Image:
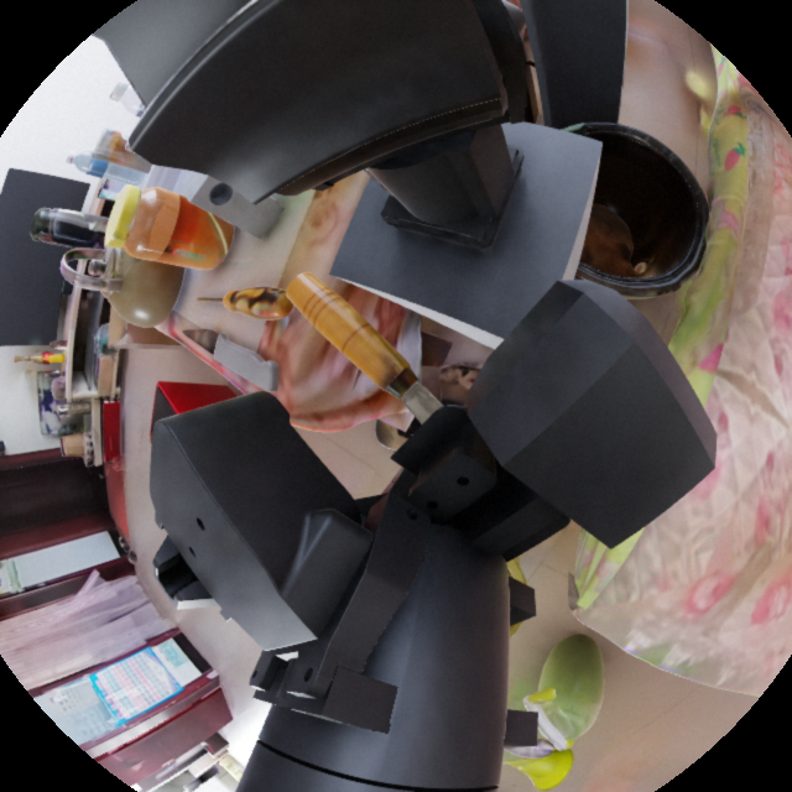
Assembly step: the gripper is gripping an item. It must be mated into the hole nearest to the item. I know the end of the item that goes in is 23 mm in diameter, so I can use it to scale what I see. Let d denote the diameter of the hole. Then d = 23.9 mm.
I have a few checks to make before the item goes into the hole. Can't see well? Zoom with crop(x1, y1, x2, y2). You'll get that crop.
crop(170, 60, 460, 350)
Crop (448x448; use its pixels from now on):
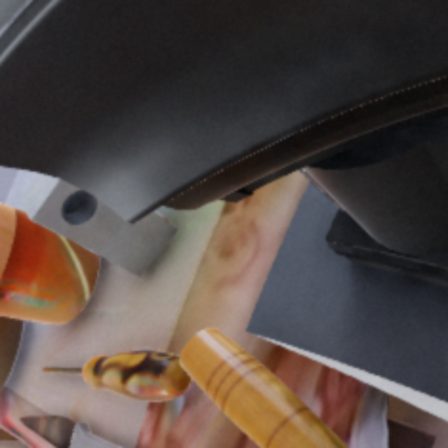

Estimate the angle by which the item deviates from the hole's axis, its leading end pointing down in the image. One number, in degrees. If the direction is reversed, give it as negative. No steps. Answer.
-8

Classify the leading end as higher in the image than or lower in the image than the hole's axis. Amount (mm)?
2.8 mm higher

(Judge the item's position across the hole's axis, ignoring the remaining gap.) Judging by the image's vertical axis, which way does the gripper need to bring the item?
Down

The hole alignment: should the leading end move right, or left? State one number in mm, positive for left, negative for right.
-2.7

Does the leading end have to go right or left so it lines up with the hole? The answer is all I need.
right

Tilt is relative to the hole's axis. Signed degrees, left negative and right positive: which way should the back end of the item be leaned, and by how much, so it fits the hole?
-6°

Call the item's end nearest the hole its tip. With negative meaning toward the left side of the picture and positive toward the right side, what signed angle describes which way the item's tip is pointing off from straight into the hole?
-6°

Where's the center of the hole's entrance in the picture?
(79, 207)

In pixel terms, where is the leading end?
(200, 348)

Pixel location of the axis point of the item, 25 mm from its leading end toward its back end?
(240, 386)

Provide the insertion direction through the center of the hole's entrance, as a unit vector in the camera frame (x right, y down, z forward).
[-0.64, -0.72, 0.26]

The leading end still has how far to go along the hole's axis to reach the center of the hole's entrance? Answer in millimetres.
Unclear at this size: about 158 to 193 mm. A closer look would settle it.

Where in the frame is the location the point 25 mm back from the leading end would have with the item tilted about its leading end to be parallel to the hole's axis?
(233, 385)

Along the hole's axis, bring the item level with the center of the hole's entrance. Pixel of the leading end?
(74, 206)
